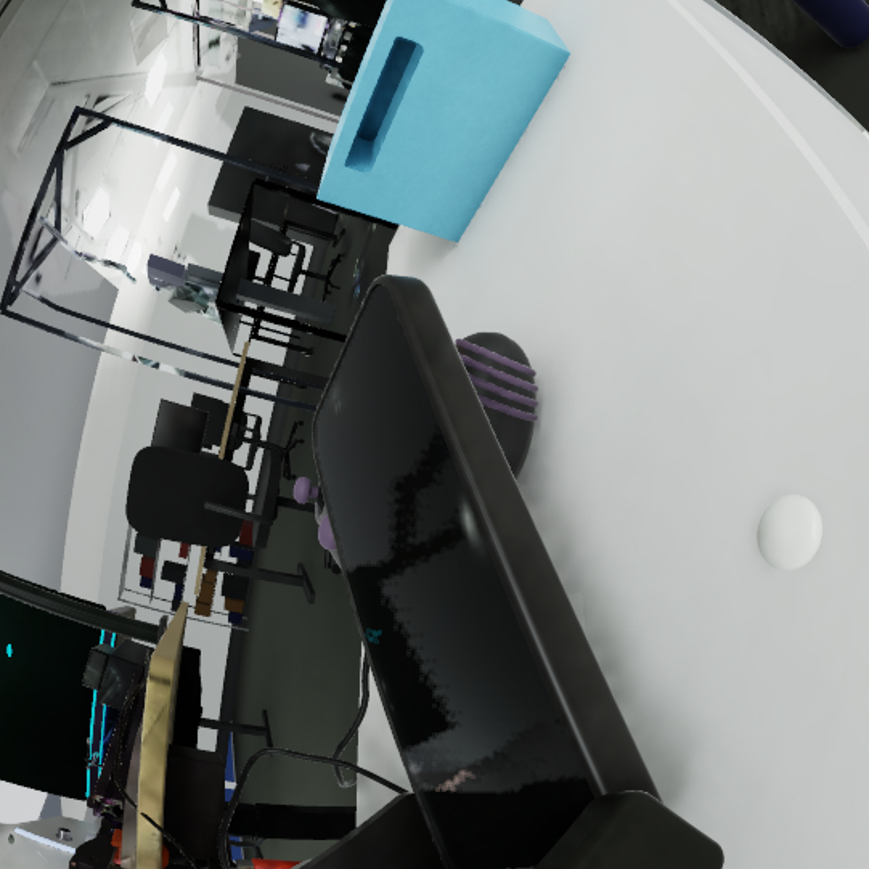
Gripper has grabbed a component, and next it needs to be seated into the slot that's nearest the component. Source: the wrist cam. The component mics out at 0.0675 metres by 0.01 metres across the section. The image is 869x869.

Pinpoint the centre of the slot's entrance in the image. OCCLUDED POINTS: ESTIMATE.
(381,109)
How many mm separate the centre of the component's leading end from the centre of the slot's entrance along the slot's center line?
136.2 mm
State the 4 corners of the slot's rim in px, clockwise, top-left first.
(396,35), (426,46), (369,174), (343,166)
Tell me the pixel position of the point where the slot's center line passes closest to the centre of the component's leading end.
(354,357)
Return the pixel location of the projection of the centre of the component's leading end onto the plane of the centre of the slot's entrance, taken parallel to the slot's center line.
(381,108)
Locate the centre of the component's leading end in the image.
(354,356)
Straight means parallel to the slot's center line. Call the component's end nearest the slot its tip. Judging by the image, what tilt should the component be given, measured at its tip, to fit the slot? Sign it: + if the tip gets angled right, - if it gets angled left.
17°
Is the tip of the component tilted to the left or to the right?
The tip is tilted to the left.
